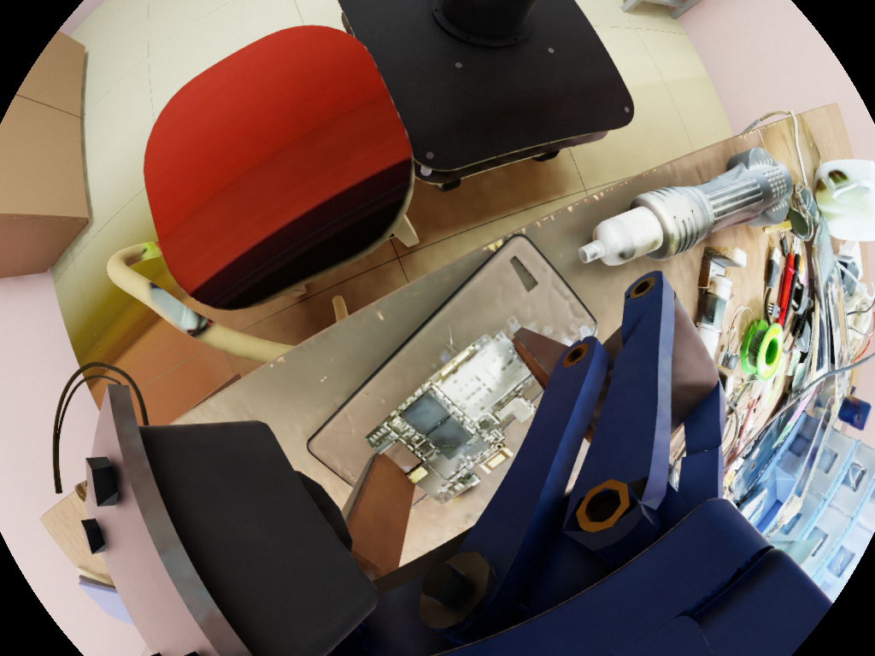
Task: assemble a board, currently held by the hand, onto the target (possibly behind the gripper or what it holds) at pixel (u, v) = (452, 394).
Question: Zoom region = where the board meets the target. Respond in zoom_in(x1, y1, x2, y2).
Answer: zoom_in(260, 176, 740, 656)
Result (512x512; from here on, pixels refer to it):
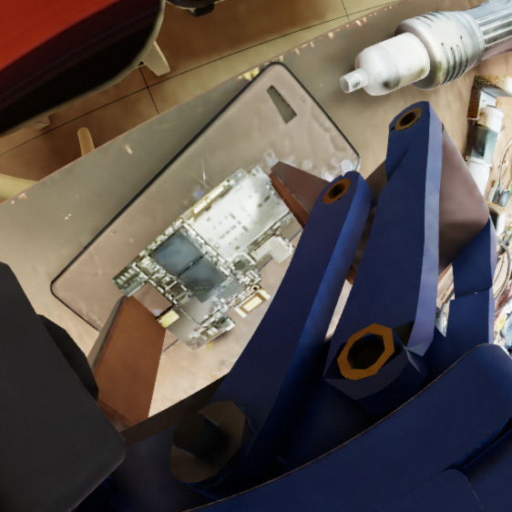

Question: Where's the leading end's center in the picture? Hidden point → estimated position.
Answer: [218, 266]

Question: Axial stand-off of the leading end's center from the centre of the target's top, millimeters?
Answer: 40.9 mm

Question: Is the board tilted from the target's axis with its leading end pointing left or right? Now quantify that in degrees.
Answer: Right, 6°

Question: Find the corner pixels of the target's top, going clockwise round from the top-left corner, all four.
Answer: [277, 53], [366, 163], [147, 366], [42, 290]

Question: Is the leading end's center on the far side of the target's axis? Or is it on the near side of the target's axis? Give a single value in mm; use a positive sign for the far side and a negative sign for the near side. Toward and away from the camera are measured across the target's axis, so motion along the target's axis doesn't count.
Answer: -3.7

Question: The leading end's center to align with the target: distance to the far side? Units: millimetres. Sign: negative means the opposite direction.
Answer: +3.7
